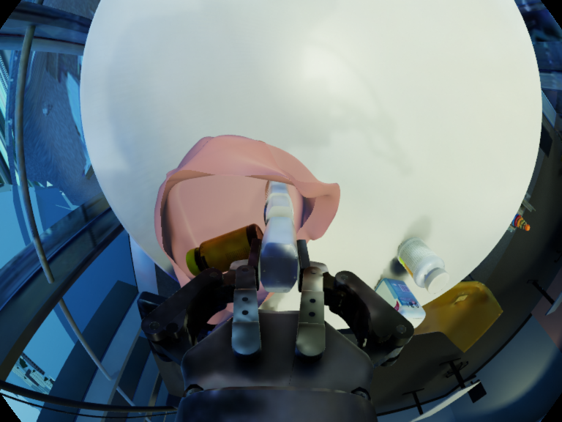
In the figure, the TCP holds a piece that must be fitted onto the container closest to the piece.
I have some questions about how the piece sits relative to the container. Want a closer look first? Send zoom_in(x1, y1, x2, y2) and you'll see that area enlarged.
zoom_in(220, 180, 330, 290)
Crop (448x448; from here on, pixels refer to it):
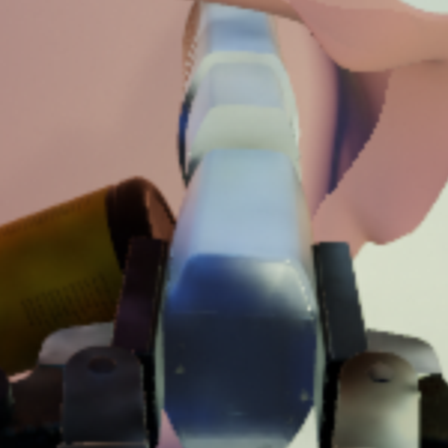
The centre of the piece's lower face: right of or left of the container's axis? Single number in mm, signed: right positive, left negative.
-1
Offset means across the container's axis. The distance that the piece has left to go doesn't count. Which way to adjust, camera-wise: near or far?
Near.
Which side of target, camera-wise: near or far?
Far.
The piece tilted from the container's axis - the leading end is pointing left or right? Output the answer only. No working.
Right
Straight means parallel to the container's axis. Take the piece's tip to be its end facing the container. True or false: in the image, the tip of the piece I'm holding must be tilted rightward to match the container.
False
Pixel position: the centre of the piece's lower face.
(243, 244)
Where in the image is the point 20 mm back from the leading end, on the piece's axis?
(241, 293)
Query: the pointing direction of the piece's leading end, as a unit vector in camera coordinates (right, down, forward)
[0.01, -0.37, 0.93]
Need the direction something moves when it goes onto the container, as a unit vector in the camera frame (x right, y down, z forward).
[-0.04, -0.40, 0.92]
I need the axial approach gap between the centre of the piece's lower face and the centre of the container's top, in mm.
4 mm
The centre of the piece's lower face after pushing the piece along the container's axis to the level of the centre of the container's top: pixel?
(242, 234)
